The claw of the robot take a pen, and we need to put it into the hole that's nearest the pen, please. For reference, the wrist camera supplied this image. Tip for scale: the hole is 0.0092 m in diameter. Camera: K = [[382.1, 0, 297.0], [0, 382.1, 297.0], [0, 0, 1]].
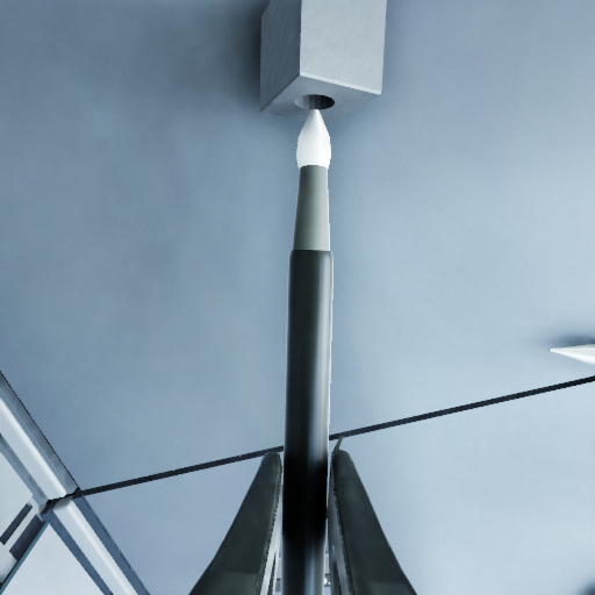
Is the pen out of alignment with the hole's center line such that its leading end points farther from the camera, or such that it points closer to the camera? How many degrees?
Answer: 4° farther
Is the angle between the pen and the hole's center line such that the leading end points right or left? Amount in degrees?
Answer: 1° left
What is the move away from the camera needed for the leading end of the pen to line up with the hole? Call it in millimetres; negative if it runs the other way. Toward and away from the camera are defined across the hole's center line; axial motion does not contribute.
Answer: 0.2
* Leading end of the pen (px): [314, 111]
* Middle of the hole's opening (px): [314, 102]
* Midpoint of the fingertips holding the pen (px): [305, 467]
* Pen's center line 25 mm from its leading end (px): [311, 221]
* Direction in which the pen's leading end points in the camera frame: [0.02, -1.00, -0.06]
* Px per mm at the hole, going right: 4.4
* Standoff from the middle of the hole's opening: 2.0 mm
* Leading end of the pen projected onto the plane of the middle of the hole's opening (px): [315, 102]
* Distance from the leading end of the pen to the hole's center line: 0.2 mm
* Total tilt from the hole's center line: 4°
